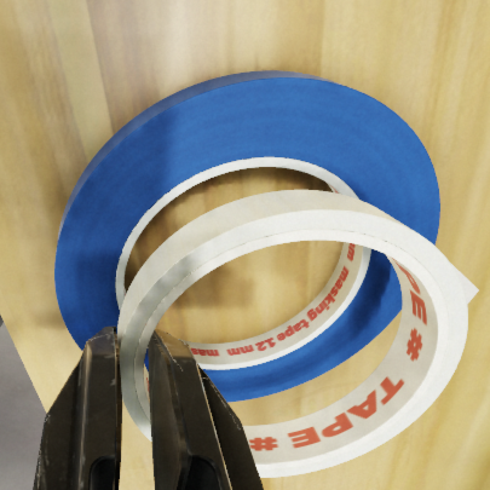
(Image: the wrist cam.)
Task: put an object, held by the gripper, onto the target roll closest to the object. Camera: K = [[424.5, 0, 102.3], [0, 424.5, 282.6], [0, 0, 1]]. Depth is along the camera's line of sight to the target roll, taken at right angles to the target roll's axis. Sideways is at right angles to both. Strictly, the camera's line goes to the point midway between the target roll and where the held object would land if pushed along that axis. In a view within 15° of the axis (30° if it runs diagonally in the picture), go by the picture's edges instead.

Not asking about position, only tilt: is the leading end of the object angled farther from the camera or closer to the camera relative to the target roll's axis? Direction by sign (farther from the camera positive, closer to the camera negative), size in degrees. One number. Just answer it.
6

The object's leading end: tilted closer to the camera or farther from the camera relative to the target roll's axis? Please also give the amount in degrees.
6° farther

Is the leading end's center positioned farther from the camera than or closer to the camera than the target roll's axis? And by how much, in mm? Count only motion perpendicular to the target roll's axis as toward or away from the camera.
10.1 mm farther

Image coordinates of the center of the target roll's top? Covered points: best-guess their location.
[240, 281]

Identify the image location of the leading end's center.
[271, 333]

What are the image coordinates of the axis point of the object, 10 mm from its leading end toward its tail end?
[283, 354]

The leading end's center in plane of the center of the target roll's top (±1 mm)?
no

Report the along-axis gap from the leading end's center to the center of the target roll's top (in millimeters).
15.8

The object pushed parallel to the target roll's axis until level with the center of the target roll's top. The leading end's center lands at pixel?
[254, 301]
